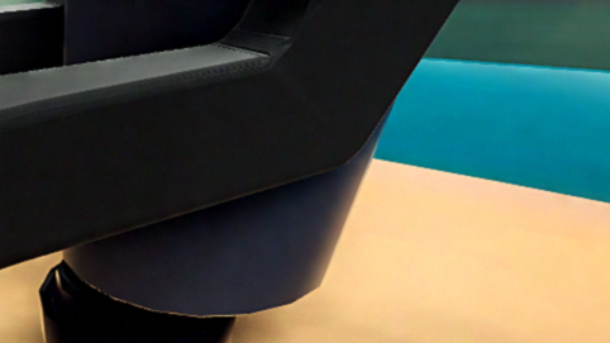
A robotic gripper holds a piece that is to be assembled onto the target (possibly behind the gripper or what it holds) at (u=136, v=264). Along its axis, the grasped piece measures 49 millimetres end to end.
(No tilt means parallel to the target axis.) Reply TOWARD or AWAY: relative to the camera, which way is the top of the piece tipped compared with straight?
AWAY

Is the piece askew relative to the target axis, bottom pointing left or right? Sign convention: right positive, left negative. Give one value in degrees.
-3

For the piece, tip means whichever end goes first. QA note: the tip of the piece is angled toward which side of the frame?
Left
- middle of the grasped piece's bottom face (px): [185, 248]
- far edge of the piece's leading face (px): [186, 198]
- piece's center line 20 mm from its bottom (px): [220, 64]
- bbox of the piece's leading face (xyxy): [61, 198, 325, 320]
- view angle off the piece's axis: 63 degrees
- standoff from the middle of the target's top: 1.6 mm
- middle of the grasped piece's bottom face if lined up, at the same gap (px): [136, 252]
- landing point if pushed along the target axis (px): [184, 260]
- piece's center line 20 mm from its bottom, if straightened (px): [208, 66]
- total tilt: 4 degrees
